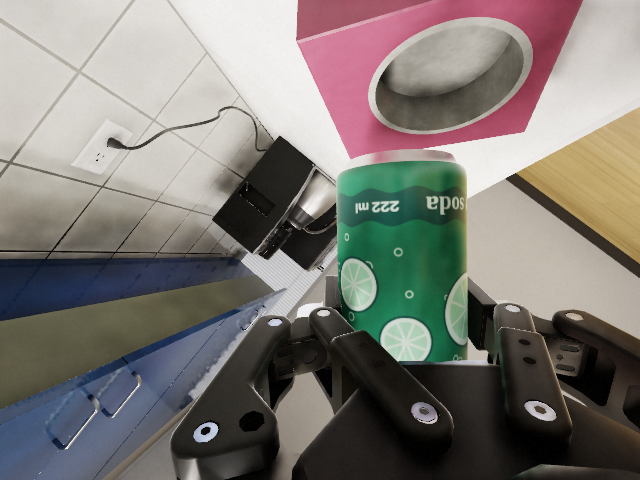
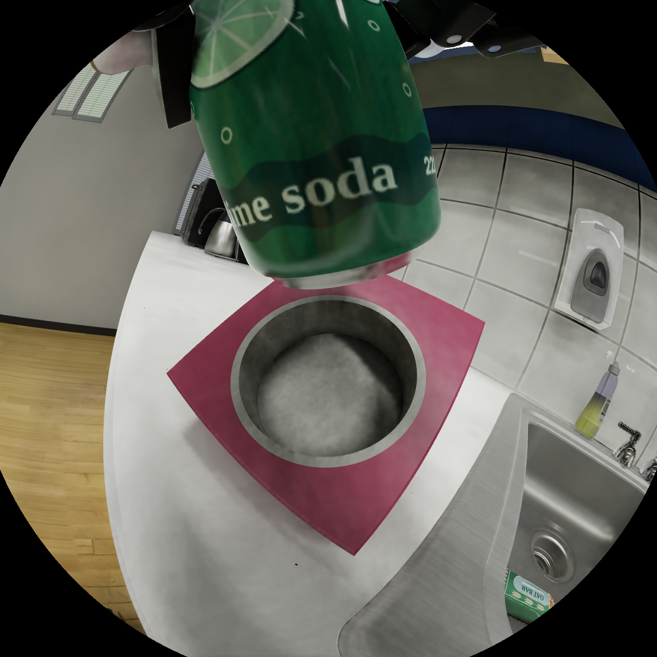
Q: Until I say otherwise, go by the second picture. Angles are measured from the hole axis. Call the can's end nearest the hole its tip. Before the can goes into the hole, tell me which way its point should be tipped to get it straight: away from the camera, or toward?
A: Away

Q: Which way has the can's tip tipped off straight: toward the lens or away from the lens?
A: Toward the lens, by 15°.

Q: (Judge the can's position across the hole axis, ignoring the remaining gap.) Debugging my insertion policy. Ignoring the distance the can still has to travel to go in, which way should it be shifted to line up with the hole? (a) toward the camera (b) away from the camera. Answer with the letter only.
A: a

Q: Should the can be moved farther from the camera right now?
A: No

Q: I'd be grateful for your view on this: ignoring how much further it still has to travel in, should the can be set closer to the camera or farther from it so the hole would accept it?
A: closer

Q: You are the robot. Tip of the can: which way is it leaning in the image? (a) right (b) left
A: a

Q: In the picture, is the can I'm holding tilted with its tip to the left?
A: No

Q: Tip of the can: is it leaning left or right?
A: Right.

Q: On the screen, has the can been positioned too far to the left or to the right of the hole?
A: It has been positioned too far to the right.
